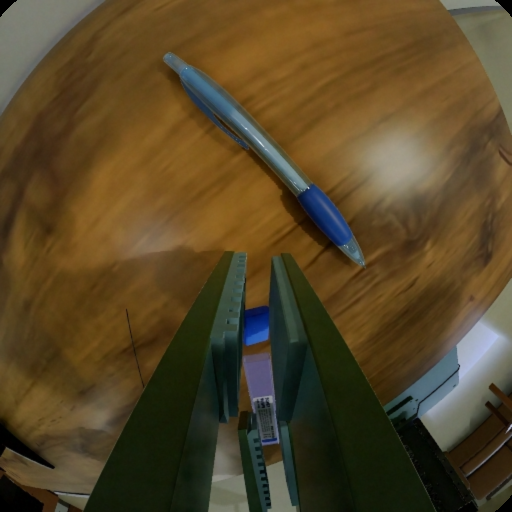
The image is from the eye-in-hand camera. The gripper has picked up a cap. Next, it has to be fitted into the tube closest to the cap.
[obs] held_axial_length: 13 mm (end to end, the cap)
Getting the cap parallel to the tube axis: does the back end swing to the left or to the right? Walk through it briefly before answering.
Leading end at [255, 340]
10 mm back along its center line: [256, 317]
If it were straight, that would be at [252, 317]
The difference has a component of 4.3 px to the right
At about 2.93 px/mm, that's 4.3 / 2.93 = 1.5 mm
Its back end leans asin(1.5 / 10) = 9° that way, so its leading end points to the left
So: Left
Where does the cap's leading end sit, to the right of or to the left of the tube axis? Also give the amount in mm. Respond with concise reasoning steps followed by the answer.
Leading end at [255, 340], tube at [256, 357]
Gap along the axis ≈ 8.7 mm
Pushed straight in, it lands at [257, 357]
Its miss has a component of 1.5 px to the right
Scale that way ≈ 2.62 px/mm
Offset = 1.5 / 2.62 = 0.6 mm
So: 0.6 mm right
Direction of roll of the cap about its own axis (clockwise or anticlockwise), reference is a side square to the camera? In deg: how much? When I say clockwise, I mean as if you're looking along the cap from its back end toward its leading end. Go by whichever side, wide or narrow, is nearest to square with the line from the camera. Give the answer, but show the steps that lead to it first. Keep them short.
Across its leading end, its midline runs from [243, 343] to [266, 337]
Square to the camera, that would run from [242, 339] to [268, 340]
So it's rolled about 29° anticlockwise
So: 29 deg anticlockwise
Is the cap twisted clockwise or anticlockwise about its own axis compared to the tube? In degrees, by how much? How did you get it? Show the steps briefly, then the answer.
Across its leading end, its midline runs from [243, 343] to [266, 337]
Matched to the tube, that would run from [242, 340] to [268, 340]
So it's rolled about 23° anticlockwise
So: 23 deg anticlockwise
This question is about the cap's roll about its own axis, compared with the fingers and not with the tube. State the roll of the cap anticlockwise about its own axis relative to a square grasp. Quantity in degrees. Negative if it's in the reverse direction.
28
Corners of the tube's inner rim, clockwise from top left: [243, 356], [268, 352], [269, 359], [244, 362]
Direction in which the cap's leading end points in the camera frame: [-0.03, 0.95, 0.30]
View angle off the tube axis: 48 deg
